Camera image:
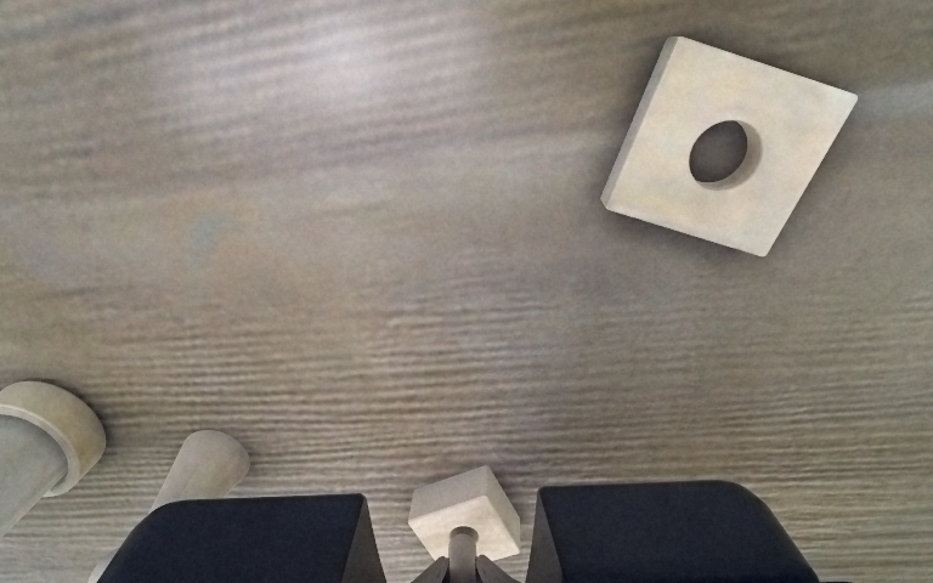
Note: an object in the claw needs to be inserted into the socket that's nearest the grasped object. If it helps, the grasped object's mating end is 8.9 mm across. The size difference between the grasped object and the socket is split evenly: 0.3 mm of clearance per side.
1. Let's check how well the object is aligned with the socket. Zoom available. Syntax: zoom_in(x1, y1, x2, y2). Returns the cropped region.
zoom_in(400, 433, 550, 583)
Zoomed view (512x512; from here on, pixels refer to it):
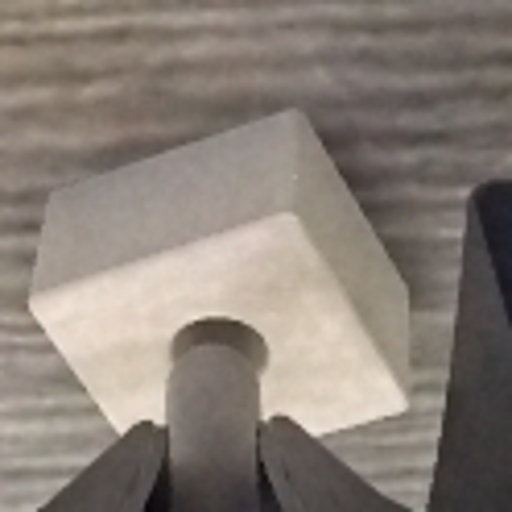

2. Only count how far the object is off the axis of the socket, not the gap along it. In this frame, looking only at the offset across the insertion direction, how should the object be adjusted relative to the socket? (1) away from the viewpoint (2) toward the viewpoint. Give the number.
1

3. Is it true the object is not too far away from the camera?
Yes

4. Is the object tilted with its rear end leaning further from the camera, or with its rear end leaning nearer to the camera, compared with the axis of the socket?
nearer

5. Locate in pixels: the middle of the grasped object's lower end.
(213, 389)

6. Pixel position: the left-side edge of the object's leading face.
(165, 385)

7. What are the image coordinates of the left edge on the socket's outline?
(171, 351)

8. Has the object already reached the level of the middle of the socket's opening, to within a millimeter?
no

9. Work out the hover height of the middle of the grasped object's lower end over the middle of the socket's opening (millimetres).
11.7 mm

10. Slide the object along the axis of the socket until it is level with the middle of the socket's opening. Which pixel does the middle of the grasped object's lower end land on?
(221, 288)

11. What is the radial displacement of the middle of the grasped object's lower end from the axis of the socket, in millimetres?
9.3 mm
